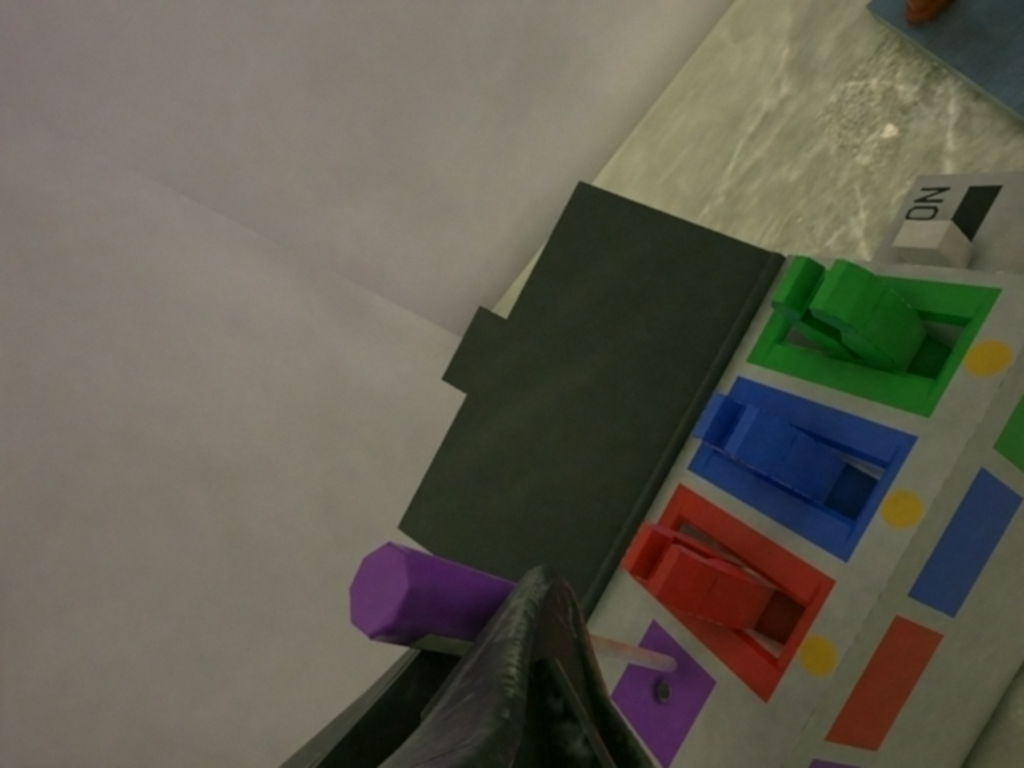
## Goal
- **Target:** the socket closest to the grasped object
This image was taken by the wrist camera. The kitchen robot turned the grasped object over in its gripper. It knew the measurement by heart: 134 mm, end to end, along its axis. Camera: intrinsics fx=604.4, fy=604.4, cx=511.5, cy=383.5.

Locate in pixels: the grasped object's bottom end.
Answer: (673, 665)
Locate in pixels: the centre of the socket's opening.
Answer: (659, 690)
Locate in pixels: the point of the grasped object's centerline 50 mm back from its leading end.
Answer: (599, 646)
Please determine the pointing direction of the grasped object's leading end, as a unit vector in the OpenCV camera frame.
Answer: [0.60, 0.43, 0.68]
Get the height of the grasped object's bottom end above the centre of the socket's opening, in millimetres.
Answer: 3.2 mm
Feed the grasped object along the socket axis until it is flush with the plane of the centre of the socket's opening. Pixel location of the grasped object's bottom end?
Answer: (680, 667)
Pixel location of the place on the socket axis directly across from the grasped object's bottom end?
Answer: (652, 688)
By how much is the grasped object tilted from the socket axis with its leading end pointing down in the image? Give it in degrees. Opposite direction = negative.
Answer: 0
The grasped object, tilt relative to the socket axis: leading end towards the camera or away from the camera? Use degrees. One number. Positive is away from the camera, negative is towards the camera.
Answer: 16
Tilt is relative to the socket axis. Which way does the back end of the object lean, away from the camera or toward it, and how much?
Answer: Toward the camera, 16 degrees.
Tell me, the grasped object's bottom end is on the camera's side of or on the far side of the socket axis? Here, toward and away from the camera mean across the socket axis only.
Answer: camera's side
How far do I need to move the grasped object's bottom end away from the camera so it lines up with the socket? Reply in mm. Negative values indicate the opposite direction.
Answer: 8.0
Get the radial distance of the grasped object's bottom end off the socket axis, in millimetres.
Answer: 11.8 mm
